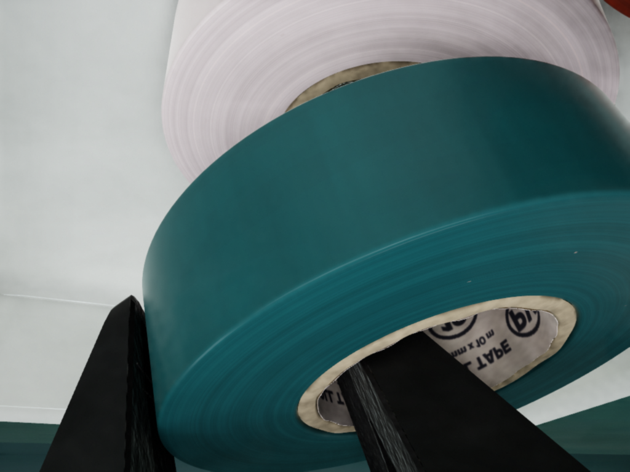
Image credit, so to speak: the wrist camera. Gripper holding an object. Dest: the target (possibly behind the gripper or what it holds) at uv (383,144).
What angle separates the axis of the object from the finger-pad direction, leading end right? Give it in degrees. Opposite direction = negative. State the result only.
2

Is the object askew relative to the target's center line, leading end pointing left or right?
Left

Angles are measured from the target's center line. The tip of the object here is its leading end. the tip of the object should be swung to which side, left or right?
right

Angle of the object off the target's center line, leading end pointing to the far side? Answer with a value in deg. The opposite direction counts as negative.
3

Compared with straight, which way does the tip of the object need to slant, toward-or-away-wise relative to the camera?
Toward the camera

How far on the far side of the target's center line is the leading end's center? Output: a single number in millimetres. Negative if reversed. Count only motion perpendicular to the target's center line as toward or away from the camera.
-4.0

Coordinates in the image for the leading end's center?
[388, 257]

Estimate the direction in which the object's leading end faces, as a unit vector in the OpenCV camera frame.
[-0.26, -0.78, 0.56]

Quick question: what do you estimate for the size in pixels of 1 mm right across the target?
5.8

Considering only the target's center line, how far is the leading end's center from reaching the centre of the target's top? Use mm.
24.5 mm

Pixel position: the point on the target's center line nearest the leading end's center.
[395, 269]

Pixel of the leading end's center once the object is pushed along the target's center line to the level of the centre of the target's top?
[377, 130]

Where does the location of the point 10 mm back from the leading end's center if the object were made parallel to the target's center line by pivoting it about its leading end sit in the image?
[394, 321]
